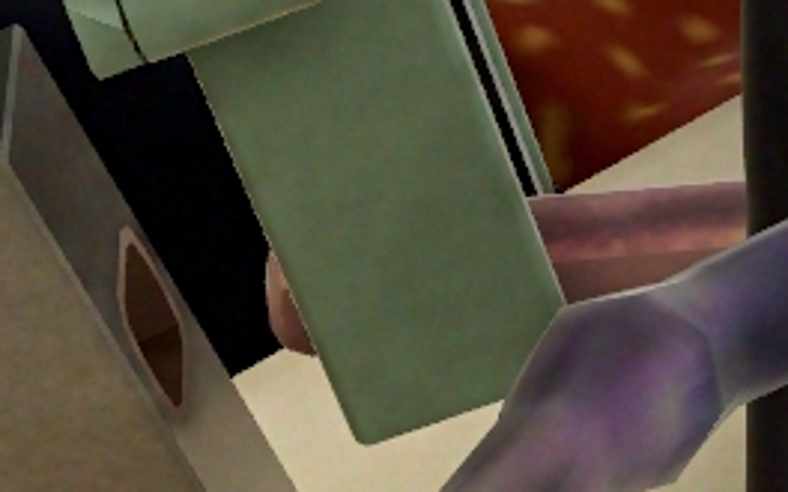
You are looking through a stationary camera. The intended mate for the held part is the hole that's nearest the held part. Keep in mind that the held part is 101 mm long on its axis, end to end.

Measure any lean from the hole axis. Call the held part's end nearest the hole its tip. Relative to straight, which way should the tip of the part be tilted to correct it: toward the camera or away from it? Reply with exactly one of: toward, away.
away
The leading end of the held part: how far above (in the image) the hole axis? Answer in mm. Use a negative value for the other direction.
-1.9
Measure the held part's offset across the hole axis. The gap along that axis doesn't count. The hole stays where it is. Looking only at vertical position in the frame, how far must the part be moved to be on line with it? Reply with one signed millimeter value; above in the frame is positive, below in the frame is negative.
+1.9 mm
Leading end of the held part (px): (266, 291)
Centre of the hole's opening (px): (153, 323)
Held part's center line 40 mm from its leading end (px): (679, 253)
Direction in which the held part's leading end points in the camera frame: [-1.00, 0.09, 0.03]
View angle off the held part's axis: 89.6 degrees
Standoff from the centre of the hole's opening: 11.2 mm
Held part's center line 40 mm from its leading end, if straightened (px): (639, 111)
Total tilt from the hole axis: 23.0 degrees
